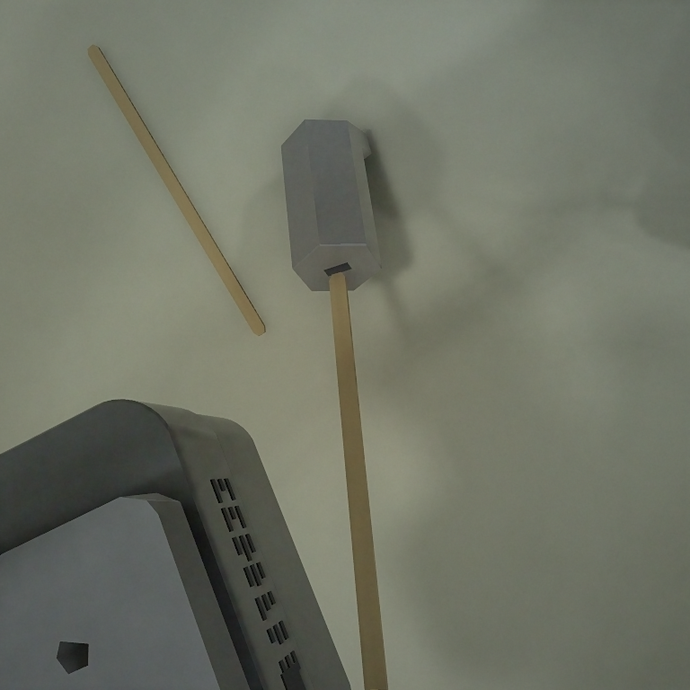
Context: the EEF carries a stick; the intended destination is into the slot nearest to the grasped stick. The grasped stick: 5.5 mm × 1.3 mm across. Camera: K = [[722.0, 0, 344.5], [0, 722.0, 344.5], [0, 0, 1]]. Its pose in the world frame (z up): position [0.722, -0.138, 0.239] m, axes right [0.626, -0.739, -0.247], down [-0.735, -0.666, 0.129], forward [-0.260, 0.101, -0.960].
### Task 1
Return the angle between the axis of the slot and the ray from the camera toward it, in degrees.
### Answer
55.4°
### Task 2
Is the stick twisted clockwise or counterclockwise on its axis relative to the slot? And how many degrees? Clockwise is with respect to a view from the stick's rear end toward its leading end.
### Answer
0.0°
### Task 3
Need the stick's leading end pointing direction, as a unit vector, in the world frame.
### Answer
[0.44, 0.68, -0.59]
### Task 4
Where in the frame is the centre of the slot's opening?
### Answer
(337, 269)
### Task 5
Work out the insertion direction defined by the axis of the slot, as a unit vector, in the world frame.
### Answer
[0.45, 0.71, -0.54]
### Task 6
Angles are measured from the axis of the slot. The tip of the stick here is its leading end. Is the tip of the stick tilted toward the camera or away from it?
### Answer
away
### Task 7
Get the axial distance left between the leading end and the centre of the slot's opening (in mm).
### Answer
1.6 mm
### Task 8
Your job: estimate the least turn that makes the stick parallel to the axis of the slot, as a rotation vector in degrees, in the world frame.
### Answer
[3, -1, 1]
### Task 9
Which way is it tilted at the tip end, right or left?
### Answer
right
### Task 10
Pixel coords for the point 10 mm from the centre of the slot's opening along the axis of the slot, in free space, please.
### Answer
(341, 295)
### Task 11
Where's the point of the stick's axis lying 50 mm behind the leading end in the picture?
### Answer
(350, 413)
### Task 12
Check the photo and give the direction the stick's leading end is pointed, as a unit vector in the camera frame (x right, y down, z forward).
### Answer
[-0.08, -0.85, 0.52]
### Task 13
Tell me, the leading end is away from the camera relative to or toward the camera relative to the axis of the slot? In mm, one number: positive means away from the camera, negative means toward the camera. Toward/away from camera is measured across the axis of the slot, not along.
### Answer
+0.4
